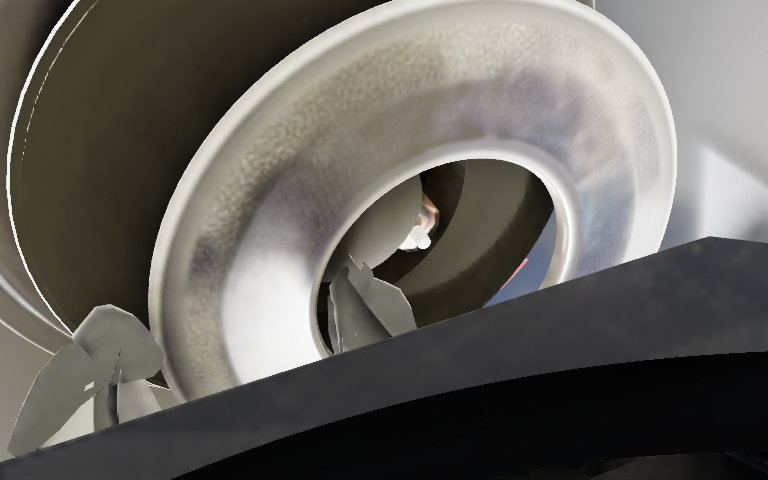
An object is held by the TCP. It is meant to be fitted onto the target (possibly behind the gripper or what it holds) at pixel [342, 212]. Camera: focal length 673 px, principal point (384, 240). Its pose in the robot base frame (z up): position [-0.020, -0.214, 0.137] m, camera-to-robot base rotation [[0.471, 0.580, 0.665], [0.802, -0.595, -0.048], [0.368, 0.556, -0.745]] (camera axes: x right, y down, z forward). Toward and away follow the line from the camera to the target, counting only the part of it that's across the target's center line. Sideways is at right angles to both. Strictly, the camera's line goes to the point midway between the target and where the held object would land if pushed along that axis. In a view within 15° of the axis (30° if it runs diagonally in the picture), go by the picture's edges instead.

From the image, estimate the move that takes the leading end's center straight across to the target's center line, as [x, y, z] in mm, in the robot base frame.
[-26.7, -9.6, 0.0]
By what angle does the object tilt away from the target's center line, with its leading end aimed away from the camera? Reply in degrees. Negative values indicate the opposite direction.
2
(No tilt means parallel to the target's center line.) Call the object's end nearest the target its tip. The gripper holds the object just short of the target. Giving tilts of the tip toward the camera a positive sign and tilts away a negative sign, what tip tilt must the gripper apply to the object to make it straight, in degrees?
+2°
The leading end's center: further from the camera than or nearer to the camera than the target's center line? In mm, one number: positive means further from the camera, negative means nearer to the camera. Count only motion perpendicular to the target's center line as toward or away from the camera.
26.0
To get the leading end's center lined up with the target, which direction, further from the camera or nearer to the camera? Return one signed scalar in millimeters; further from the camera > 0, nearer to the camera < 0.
-26.0
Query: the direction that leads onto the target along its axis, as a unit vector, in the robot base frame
[0.00, 0.00, -1.00]
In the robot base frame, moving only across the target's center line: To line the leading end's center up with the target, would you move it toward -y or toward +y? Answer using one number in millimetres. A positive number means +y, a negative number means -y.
-9.6
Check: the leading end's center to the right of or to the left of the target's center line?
right
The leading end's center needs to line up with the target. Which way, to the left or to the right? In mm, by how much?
11.2 mm left
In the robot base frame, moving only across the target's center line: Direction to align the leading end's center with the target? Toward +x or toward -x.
-x
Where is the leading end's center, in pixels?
(441, 273)
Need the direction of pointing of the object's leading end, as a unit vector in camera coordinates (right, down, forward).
[-0.38, -0.52, 0.76]
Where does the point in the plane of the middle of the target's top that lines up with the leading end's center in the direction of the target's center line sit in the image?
(426, 253)
